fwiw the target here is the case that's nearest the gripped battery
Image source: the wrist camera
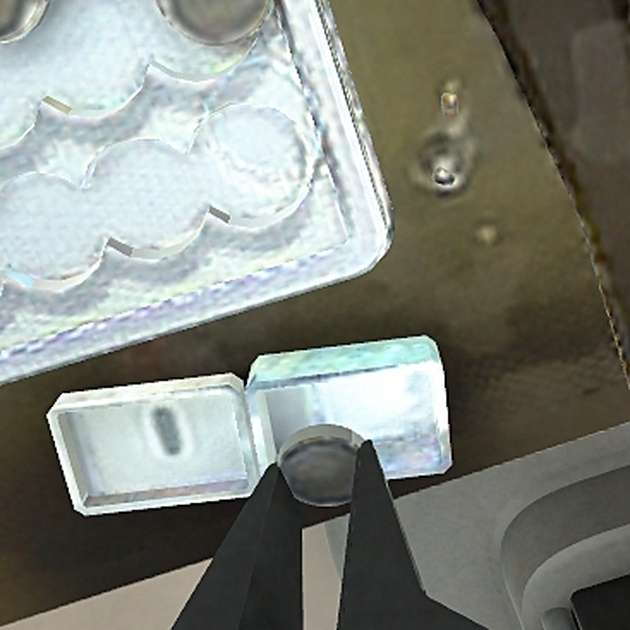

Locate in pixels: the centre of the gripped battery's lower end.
(326,455)
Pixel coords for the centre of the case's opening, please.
(350,428)
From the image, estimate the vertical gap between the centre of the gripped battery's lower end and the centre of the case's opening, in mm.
13 mm
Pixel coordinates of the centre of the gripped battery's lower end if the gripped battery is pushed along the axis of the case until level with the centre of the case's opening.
(327,403)
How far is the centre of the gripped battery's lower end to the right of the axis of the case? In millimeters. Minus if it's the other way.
-3
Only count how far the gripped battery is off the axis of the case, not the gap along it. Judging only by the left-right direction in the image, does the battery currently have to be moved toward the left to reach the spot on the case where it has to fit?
No
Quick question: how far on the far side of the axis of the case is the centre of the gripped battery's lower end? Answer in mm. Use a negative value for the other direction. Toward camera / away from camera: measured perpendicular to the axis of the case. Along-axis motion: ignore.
-4
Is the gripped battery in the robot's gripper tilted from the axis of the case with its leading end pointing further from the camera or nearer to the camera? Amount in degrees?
nearer, 11.5 deg
